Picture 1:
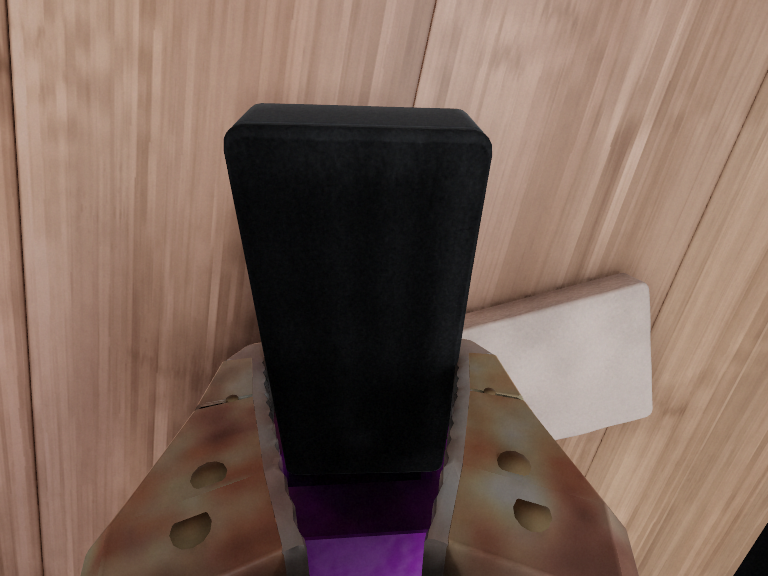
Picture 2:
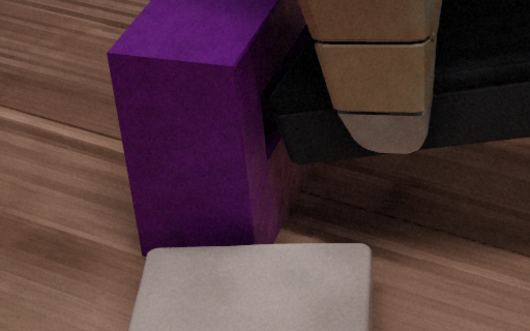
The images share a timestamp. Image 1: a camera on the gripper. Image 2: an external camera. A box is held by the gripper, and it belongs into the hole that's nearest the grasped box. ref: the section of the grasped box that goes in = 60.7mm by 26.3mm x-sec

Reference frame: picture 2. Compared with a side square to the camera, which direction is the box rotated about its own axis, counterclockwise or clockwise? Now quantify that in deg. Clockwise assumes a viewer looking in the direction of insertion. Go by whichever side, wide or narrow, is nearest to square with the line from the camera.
27° counterclockwise
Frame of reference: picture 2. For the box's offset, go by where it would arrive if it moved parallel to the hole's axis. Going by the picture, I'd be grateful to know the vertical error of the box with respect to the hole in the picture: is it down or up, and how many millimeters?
Down, 2.5 mm
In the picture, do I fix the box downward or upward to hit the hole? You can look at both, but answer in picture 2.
Fix it upward in the picture.
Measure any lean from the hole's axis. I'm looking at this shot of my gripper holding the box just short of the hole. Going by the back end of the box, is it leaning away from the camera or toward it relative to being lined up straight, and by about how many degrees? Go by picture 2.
Toward the camera, 9°
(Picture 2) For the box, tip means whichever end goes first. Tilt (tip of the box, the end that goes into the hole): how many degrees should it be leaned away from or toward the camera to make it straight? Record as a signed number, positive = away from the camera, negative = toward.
-9°
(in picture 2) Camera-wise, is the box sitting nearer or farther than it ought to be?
nearer
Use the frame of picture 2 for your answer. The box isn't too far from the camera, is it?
No, it isn't.
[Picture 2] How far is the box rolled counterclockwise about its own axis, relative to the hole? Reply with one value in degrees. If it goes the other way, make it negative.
-1
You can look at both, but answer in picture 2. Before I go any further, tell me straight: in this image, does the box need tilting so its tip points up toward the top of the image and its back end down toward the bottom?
Yes
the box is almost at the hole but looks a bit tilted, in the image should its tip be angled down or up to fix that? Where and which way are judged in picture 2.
its tip should be angled up.
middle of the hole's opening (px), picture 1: (354, 458)
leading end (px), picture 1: (365, 446)
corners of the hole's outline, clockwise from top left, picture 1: (284, 439), (422, 432), (433, 479), (274, 487)
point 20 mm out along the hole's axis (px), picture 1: (353, 418)
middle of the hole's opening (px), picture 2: (292, 83)
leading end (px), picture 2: (303, 91)
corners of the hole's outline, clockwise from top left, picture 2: (315, 9), (319, 72), (267, 162), (260, 95)
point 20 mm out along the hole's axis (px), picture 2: (344, 89)
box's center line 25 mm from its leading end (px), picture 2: (367, 82)
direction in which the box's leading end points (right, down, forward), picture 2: [-0.88, 0.10, 0.46]
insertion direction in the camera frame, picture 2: [-0.94, -0.12, 0.32]
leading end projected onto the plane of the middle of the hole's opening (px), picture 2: (288, 89)
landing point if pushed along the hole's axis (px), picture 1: (365, 457)
